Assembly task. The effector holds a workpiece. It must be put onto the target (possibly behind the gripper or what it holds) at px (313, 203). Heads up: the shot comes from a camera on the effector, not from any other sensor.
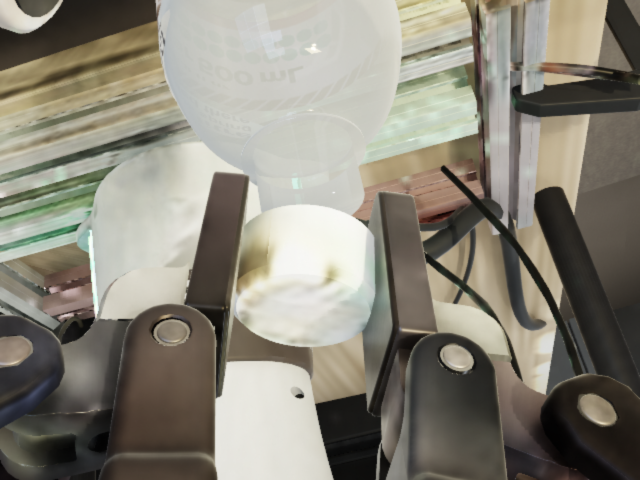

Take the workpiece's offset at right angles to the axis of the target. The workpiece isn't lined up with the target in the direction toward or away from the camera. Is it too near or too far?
Too near

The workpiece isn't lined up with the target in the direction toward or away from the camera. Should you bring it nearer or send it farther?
Farther

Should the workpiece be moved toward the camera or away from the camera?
away from the camera

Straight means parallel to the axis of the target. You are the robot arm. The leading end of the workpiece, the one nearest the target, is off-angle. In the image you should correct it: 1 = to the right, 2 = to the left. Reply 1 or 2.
2

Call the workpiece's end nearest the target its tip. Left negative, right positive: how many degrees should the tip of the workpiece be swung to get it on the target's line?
-11°

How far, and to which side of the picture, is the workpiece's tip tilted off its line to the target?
11° to the right

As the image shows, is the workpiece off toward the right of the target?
No

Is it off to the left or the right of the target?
left

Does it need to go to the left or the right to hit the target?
right

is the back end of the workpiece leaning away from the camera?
no

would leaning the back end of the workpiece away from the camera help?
yes
